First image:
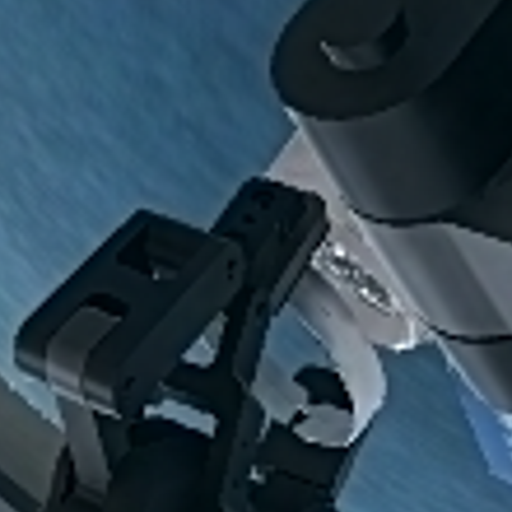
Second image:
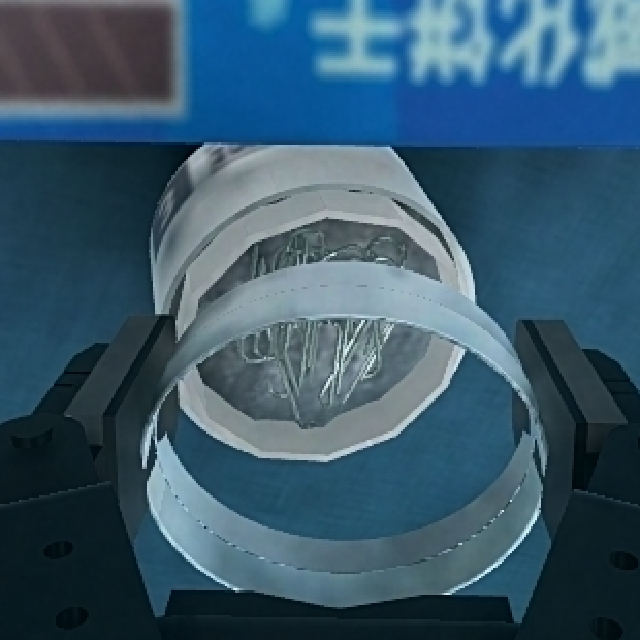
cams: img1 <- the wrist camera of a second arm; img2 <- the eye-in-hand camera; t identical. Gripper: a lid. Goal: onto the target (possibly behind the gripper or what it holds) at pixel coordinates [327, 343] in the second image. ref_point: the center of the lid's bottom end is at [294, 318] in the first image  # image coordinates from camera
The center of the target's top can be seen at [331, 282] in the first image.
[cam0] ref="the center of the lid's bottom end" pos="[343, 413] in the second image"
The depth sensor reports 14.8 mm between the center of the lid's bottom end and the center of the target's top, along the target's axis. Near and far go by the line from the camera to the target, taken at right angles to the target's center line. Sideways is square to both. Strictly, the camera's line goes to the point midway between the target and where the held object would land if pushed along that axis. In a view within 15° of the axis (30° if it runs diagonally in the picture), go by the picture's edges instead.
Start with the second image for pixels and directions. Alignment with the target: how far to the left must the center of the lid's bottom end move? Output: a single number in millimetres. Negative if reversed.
-1.4
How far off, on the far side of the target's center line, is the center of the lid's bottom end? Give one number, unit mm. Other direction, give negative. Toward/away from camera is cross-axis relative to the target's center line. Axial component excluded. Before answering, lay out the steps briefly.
The second image: leading end at [343, 413], target at [327, 343]
The first image: leading end at [294, 318], target at [331, 282]
Let g be the gap along the axis, d the offset away from the second image's camera, and s the offset to the right in the second image
s ≈ -1.4 mm
In the second image it looks 10.8 mm out along the axis: 0.6 g + 0.8 d + 0.01 s = 10.8
In the first image it looks 14.2 mm out along the axis: 0.93 g + 0.27 d + 0.23 s = 14.2
Solving: g = 14.9 mm, d = 2.3 mm
Answer: +2.3
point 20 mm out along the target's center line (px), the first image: [294, 339]
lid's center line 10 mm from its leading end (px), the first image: [271, 340]
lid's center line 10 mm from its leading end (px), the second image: [343, 462]
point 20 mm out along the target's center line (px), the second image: [355, 420]
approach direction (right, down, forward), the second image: [-0.21, -0.38, 0.90]
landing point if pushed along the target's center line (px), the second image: [324, 357]
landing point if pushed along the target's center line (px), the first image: [322, 276]
